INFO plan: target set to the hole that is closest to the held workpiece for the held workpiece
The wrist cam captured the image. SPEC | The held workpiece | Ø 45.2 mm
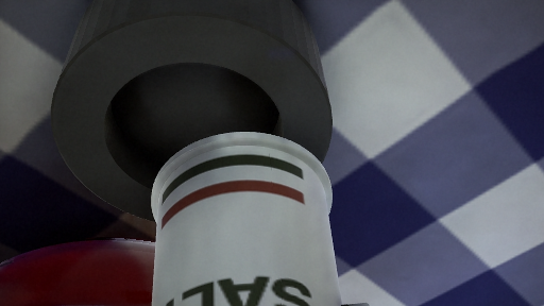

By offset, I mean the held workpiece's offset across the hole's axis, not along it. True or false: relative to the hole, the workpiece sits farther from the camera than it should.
True
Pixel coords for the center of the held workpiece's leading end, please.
[242, 197]
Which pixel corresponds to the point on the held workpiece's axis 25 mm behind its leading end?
[245, 278]
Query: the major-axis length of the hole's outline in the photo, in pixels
180 px
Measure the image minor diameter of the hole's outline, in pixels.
135 px
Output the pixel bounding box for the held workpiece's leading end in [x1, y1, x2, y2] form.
[152, 128, 330, 253]
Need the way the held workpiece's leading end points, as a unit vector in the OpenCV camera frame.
[-0.07, -0.66, 0.75]
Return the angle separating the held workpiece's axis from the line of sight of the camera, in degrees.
46 degrees
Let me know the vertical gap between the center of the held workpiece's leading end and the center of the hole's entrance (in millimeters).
13 mm
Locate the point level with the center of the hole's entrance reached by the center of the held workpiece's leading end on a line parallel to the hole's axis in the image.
[241, 162]
